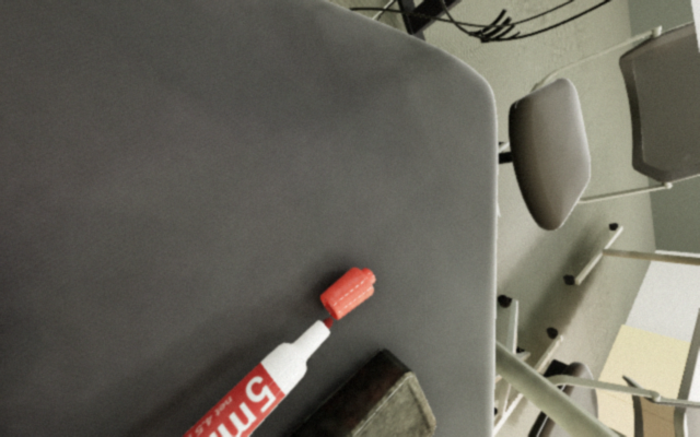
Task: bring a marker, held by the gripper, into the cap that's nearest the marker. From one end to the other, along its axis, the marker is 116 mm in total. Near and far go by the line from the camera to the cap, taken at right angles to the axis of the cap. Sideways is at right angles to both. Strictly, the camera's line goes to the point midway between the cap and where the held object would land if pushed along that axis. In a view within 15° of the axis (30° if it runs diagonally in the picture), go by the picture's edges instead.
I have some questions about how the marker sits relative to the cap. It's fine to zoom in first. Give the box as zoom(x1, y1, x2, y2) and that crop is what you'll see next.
zoom(270, 270, 380, 380)
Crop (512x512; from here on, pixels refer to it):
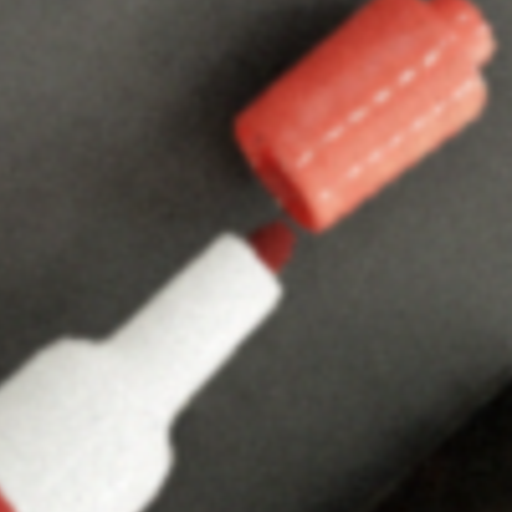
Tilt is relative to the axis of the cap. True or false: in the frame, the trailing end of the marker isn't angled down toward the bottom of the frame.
False
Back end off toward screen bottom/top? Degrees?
Toward screen bottom, 5°
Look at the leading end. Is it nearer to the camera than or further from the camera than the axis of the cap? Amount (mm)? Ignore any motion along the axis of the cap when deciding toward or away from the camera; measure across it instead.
Can't tell exactly from this view: somewhere between 15.0 mm nearer and 2.0 mm nearer. A closer look or another angle would help.
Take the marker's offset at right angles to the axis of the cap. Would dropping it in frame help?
No
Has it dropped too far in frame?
Yes
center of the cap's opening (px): x=274, y=176
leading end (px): x=288, y=229
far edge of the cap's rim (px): x=265, y=184
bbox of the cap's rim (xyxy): [237, 125, 312, 227]
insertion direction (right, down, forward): [0.75, -0.49, 0.44]
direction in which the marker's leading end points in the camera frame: [0.68, -0.54, 0.50]
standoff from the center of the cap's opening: 2.9 mm
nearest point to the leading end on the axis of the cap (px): x=253, y=193
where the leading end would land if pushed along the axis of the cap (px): x=309, y=211
